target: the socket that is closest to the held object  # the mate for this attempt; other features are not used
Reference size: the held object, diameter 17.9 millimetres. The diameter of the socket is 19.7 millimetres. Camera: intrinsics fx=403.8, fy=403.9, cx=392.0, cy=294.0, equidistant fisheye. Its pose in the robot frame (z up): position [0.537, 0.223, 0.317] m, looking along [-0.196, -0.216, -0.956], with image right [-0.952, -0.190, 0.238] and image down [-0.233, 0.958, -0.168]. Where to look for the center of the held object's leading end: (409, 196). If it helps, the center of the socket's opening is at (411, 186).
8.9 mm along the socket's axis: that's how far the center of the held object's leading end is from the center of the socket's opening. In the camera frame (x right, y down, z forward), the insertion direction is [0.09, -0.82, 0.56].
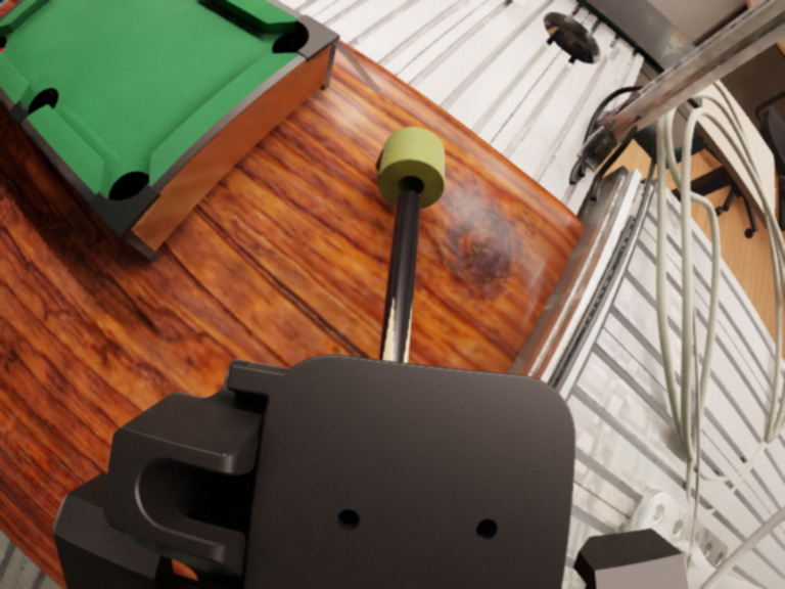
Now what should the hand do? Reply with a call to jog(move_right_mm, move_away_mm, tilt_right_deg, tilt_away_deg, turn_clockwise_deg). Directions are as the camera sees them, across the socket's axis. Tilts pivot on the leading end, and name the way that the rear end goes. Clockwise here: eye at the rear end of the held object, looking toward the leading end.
jog(0.7, -2.9, 0, 1, 0)

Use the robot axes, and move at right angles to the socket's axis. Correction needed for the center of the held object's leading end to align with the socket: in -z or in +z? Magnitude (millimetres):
+z, 2.8 mm

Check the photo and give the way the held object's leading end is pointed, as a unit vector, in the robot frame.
[-0.01, -0.92, -0.39]

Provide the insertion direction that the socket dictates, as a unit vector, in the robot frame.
[0.00, -0.93, -0.38]

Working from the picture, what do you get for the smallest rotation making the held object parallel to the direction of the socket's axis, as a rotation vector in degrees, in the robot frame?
[-1, 0, 0]
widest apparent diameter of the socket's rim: 27 px
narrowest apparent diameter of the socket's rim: 20 px
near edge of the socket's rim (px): (411, 175)
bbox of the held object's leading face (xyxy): [398, 188, 419, 204]
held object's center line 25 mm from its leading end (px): (406, 220)
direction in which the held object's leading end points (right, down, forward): [0.09, -0.81, 0.58]
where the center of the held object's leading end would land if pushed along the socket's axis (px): (409, 188)
